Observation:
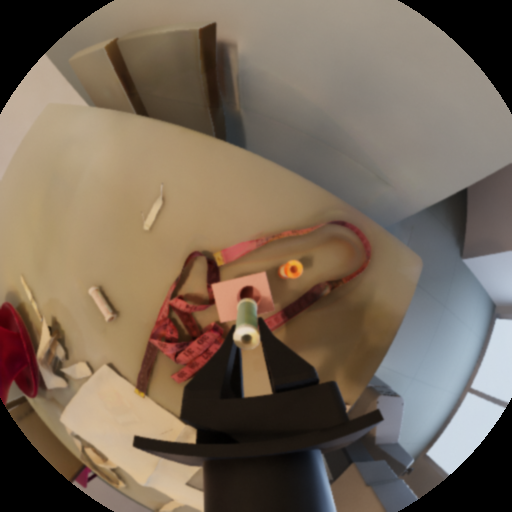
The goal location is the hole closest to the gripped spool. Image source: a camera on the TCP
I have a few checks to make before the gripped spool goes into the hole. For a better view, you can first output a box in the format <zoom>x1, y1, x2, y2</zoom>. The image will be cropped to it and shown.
<zoom>210, 250, 310, 350</zoom>
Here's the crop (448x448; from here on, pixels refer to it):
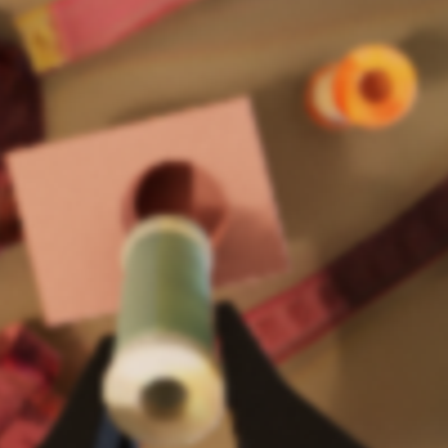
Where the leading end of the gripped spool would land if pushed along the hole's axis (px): (170, 247)
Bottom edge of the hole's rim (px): (174, 266)
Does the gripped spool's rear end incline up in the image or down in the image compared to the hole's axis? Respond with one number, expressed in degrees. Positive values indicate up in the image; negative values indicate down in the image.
-15.4
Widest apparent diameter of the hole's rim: 107 px
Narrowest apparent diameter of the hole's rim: 106 px
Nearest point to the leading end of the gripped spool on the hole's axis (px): (171, 218)
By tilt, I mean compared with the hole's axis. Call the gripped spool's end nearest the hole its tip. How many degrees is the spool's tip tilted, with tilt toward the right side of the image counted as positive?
-2.4°
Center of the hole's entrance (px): (174, 213)
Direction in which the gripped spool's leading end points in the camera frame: [-0.03, -0.14, 0.99]
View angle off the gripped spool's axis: 22.4 degrees
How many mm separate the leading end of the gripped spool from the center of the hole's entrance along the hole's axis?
Can't tell exactly when looking along the axis: probably 3 to 24 mm. A look from the side would settle it.
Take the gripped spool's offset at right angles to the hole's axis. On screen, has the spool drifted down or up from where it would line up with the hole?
Down
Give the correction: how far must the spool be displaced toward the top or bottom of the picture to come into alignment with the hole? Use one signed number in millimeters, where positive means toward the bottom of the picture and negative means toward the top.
-7 mm
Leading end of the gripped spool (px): (167, 254)
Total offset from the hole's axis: 8 mm
